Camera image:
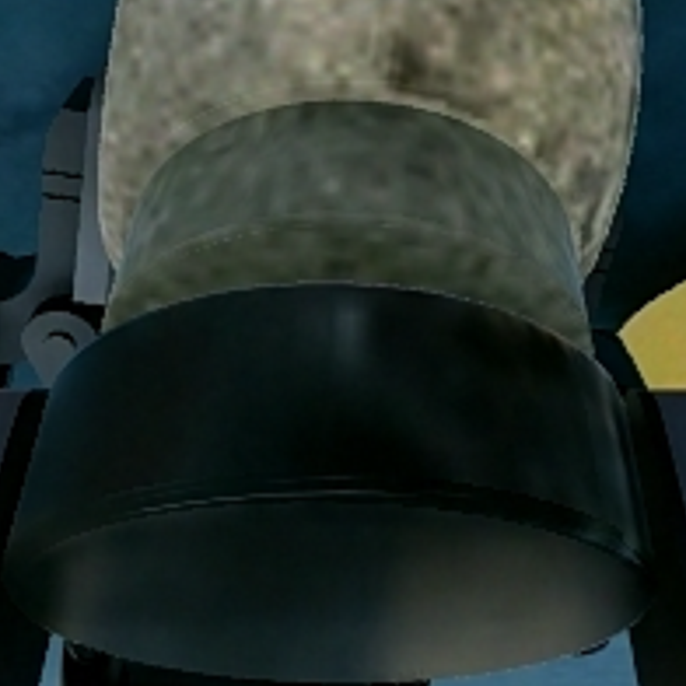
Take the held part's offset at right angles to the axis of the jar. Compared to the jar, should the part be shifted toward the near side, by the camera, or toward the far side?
Toward the near side, 2 mm.

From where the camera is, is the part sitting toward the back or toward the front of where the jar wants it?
back

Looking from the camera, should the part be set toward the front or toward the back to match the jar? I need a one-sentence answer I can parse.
It should be set toward the front.

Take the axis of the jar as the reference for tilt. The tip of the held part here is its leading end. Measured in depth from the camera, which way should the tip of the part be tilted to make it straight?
Away from the camera

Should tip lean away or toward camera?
away

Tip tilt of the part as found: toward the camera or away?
As found, the tip is tilted 5° toward the camera.
